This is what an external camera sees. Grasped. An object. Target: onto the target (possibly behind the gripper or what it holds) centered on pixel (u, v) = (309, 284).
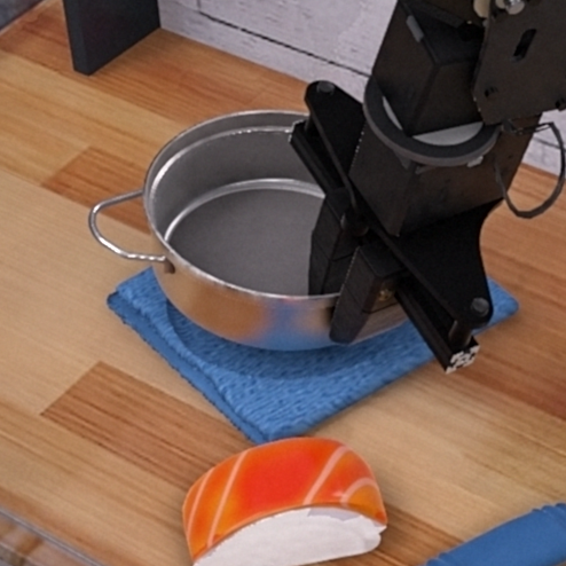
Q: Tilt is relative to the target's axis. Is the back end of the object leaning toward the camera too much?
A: Yes

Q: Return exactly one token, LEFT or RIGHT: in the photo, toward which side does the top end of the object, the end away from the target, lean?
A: RIGHT

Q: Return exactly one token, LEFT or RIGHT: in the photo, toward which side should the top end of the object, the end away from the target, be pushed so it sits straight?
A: LEFT

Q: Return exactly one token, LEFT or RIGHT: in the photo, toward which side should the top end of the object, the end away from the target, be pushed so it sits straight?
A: LEFT

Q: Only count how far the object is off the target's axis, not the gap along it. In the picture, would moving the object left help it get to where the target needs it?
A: No

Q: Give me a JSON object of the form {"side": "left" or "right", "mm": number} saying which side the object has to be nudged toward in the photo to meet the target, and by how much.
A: {"side": "right", "mm": 10.7}

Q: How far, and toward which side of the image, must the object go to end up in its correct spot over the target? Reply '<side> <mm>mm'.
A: right 10.7mm
